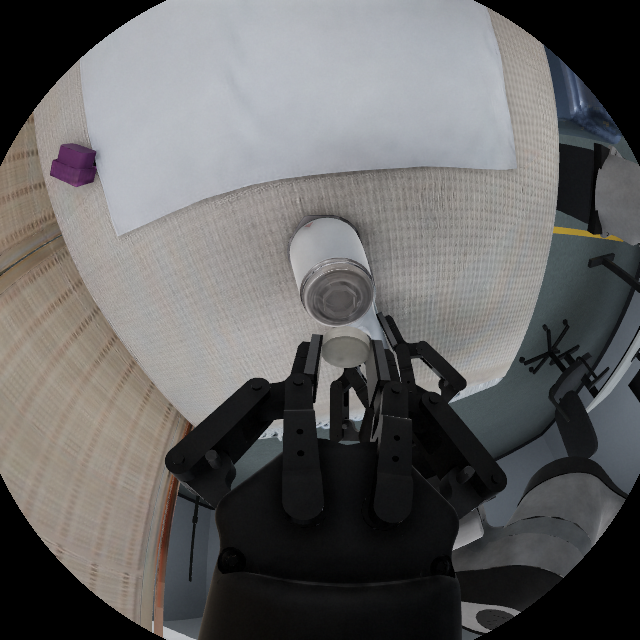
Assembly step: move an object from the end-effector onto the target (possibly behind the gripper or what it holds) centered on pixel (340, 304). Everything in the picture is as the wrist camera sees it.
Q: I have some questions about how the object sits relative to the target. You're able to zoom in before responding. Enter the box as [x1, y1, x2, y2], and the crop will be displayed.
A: [270, 280, 380, 390]
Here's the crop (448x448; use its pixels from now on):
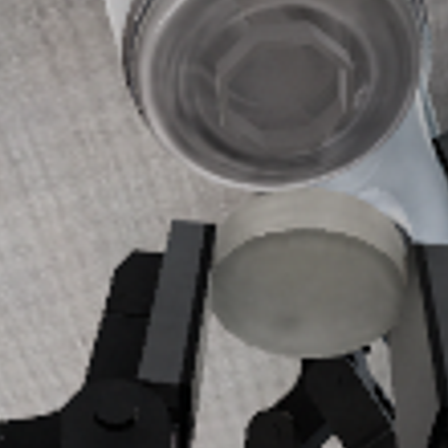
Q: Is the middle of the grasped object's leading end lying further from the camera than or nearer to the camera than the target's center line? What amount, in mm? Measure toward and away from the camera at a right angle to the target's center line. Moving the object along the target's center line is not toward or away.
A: Further, 11.0 mm
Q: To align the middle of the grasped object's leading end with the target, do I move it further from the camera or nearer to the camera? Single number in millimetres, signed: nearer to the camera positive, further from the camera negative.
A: 11.0
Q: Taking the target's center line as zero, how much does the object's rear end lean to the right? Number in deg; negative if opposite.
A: -10
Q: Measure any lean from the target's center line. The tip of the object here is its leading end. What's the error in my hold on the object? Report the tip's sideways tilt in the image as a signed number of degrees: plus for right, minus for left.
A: 10°
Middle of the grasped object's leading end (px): (307, 259)
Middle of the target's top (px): (287, 98)
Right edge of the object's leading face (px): (404, 248)
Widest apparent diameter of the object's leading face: 194 px
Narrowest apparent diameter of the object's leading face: 132 px
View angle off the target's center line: 34°
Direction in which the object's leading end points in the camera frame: [0.09, -0.66, 0.75]
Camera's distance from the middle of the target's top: 17.1 cm
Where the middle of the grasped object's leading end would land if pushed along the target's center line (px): (283, 152)
